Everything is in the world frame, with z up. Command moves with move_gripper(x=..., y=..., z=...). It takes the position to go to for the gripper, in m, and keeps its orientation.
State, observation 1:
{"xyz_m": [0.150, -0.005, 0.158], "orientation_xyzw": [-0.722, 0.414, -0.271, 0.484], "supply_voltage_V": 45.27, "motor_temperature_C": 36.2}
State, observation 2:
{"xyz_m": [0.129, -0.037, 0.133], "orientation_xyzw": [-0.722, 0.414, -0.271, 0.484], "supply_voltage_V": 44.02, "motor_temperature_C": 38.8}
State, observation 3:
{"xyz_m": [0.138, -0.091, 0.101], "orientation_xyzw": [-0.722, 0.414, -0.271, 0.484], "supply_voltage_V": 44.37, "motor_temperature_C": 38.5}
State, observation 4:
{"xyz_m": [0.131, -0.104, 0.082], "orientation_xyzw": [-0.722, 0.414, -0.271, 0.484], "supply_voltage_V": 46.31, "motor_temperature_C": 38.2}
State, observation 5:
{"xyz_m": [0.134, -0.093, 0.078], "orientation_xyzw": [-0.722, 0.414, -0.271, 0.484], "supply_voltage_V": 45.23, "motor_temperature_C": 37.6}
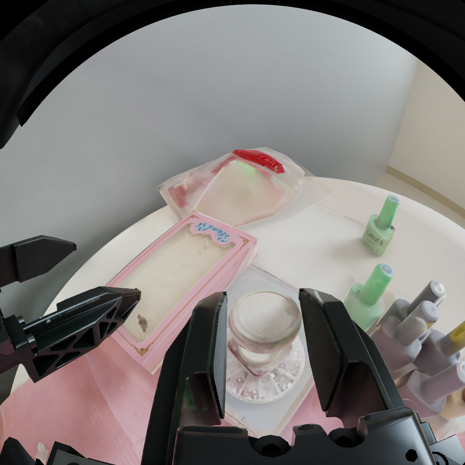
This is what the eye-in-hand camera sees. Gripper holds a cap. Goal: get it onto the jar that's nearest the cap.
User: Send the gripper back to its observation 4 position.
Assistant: move_gripper(x=0.131, y=-0.104, z=0.082)
